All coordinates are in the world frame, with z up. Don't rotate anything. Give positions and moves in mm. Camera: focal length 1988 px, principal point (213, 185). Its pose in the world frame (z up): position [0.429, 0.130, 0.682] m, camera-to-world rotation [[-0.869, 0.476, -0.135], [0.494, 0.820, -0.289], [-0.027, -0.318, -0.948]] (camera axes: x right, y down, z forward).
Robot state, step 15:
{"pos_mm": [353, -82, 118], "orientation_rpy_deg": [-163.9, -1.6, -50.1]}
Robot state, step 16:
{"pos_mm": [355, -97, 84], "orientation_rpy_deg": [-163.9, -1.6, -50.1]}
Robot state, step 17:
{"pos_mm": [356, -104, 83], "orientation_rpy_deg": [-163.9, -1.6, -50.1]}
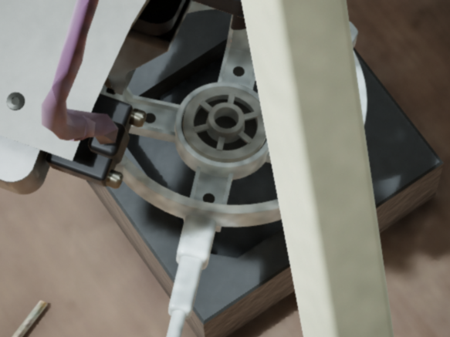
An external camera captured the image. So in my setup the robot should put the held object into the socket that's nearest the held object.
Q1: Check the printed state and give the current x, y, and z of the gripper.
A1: [356, -104, 83]
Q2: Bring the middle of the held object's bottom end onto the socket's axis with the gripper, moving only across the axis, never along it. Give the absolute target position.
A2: [347, -108, 83]
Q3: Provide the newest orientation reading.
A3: [-163.9, -1.6, -50.1]
